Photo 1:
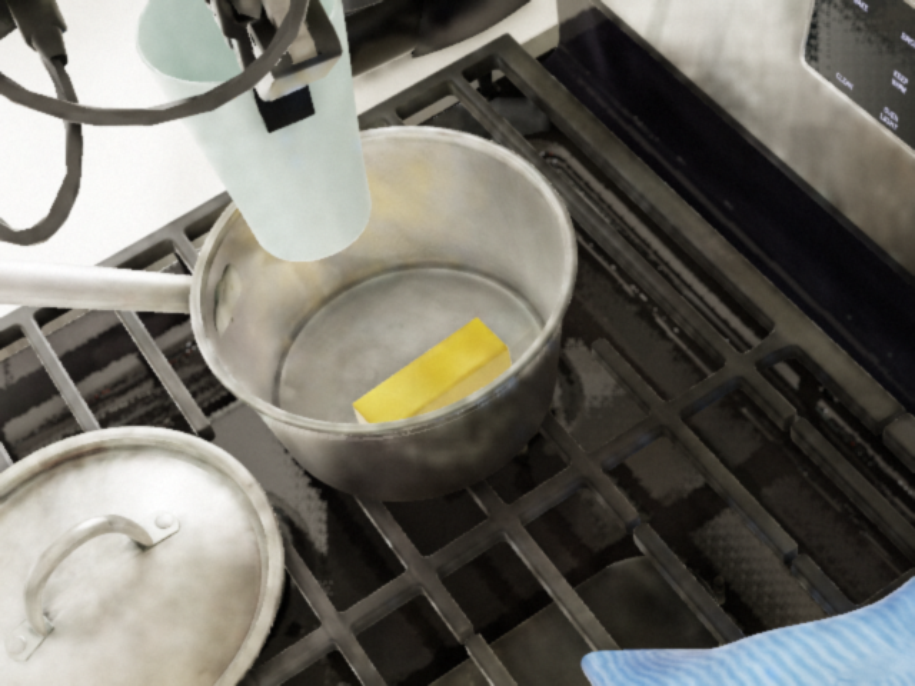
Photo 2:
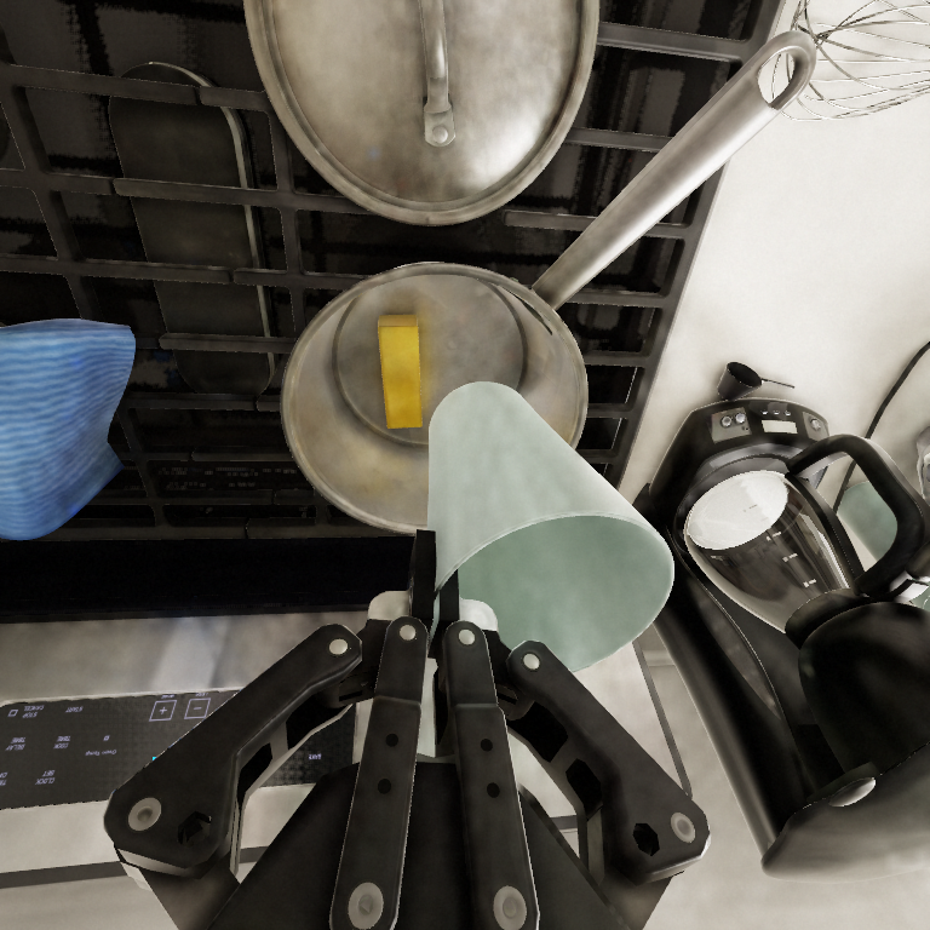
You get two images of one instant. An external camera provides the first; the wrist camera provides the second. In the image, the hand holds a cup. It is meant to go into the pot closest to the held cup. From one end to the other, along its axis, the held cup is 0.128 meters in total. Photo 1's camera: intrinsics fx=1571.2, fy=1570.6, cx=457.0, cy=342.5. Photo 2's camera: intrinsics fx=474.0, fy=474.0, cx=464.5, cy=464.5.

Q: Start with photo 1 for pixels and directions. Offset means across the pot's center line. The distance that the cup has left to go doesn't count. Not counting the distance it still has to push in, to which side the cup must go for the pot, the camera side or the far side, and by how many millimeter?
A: To the camera side, 12.8 mm.

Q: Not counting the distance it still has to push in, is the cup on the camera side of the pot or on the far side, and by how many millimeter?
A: On the far side, 12.8 mm.

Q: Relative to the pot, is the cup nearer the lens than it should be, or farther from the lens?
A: Farther

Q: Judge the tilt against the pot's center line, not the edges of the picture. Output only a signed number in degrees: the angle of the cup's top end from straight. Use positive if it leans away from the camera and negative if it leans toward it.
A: 3

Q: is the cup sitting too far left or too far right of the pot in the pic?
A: too far left

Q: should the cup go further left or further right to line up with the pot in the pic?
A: further right

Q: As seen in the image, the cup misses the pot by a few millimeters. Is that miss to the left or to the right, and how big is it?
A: To the left, 23.6 mm

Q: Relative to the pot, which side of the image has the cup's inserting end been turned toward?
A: Right
